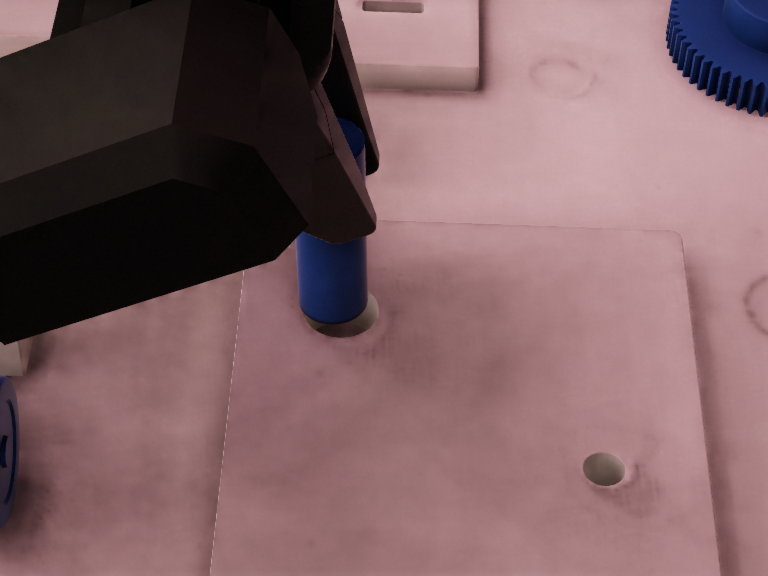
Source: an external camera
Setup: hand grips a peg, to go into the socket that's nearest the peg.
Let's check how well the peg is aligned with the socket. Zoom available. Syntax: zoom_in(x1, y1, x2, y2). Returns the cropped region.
zoom_in(270, 220, 410, 360)
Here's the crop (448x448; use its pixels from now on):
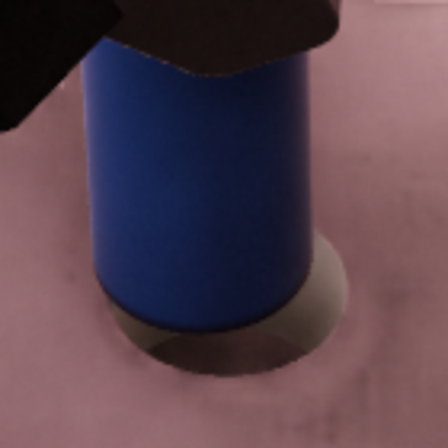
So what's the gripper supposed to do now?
Move the peg 2 mm to the right. Then push it straight in.
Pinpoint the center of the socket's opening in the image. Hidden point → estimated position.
(227, 287)
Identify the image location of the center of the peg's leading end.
(202, 257)
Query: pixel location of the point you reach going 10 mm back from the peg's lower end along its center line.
(199, 161)
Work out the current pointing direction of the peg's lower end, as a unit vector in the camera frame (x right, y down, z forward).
[0.01, 0.68, 0.73]
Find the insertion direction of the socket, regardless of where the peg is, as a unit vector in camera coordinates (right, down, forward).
[-0.02, 0.69, 0.72]
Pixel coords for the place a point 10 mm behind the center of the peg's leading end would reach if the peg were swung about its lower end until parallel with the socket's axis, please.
(203, 160)
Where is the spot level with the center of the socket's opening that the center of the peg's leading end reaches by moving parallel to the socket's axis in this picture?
(202, 288)
